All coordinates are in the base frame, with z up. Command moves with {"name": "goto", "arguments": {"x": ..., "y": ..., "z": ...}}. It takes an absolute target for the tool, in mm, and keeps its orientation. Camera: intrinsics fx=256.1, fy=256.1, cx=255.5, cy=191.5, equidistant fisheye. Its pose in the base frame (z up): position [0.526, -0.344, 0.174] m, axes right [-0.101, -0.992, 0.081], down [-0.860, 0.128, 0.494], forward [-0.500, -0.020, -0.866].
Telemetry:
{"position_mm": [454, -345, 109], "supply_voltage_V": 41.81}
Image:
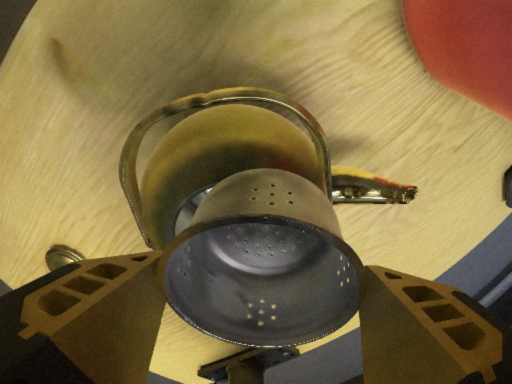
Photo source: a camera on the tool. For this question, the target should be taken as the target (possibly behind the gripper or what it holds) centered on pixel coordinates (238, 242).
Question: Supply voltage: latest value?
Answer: 41.81 V

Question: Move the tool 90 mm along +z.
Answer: {"name": "goto", "arguments": {"x": 454, "y": -345, "z": 199}}

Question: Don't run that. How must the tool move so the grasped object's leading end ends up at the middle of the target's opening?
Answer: {"name": "goto", "arguments": {"x": 435, "y": -329, "z": 95}}
